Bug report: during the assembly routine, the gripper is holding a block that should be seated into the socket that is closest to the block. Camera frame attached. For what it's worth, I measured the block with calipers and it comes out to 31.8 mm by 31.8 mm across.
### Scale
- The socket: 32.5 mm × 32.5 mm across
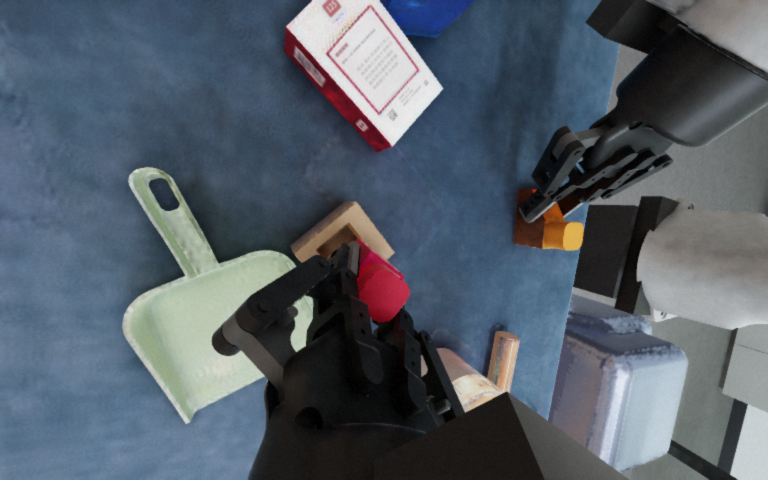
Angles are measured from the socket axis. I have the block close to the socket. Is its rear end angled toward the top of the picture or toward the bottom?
Bottom

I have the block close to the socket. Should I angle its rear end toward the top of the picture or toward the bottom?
Top

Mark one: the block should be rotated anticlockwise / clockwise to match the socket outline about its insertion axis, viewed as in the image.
clockwise

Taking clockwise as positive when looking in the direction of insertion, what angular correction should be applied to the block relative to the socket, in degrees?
13°

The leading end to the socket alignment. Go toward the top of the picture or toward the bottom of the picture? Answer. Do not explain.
up

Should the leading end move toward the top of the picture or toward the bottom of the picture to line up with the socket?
up

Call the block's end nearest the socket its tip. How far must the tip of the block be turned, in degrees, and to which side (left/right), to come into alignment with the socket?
4 degrees, left

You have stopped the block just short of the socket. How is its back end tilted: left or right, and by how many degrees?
Left, 4°
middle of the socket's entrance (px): [345, 251]
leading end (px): [360, 265]
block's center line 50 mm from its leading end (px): [379, 290]
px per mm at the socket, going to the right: 1.3
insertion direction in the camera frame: [-0.37, -0.13, 0.92]
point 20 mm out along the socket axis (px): [352, 256]

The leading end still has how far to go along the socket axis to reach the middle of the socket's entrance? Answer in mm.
Hard to tell at this size: probably 0 to 9 mm. A closer look would settle it.
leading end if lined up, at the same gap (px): [347, 252]
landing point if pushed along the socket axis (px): [358, 263]
